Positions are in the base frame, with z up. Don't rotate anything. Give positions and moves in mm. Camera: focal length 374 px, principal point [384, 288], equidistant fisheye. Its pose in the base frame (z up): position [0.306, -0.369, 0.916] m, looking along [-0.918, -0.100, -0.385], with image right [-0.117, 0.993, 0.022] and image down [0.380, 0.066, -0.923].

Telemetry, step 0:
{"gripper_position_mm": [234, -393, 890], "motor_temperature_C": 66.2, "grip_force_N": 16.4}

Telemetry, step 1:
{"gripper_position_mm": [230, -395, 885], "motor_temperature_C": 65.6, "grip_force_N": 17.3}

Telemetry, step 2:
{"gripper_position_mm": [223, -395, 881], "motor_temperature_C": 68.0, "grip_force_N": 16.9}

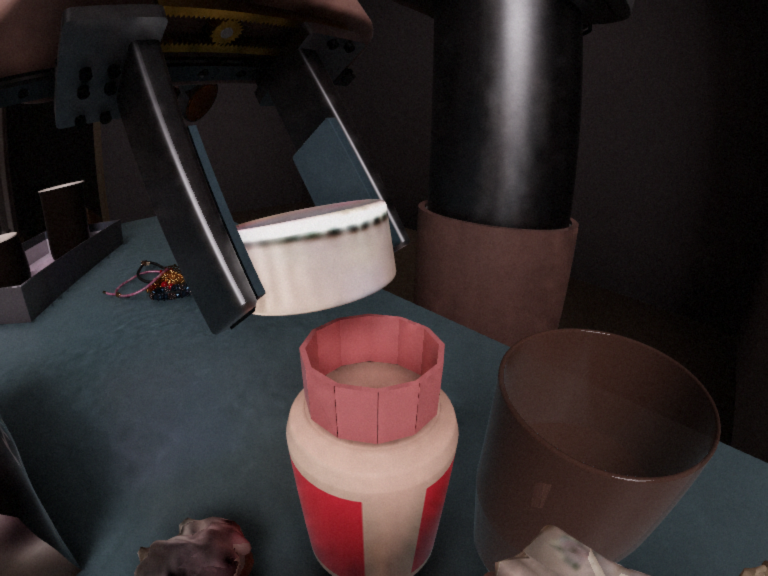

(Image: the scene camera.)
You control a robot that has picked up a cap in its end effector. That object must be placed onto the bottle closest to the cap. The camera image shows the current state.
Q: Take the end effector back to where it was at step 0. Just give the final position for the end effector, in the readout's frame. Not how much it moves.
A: [234, -393, 890]
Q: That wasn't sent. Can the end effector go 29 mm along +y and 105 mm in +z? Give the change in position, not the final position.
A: [0, 29, 105]
